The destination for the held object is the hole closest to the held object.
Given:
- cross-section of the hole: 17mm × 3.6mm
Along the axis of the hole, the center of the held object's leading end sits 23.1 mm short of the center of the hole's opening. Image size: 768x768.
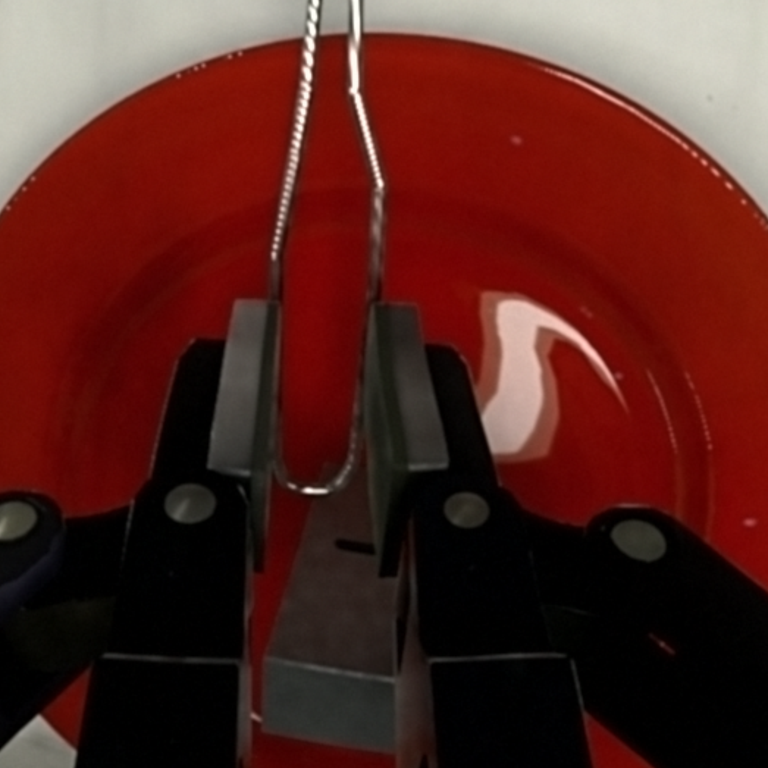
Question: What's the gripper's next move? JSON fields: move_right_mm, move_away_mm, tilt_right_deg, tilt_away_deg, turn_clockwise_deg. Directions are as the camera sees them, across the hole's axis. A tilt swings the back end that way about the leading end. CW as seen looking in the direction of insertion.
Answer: {"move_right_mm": 13.1, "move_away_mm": 11.3, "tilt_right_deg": 0, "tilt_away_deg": -1, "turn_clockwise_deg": 10}
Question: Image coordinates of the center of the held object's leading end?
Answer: [311, 494]
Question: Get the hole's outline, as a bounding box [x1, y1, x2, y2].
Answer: [333, 538, 416, 559]
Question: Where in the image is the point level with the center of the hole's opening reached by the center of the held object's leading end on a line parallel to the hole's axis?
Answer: [304, 581]
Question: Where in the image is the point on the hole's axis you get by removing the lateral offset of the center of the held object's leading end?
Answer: [387, 463]
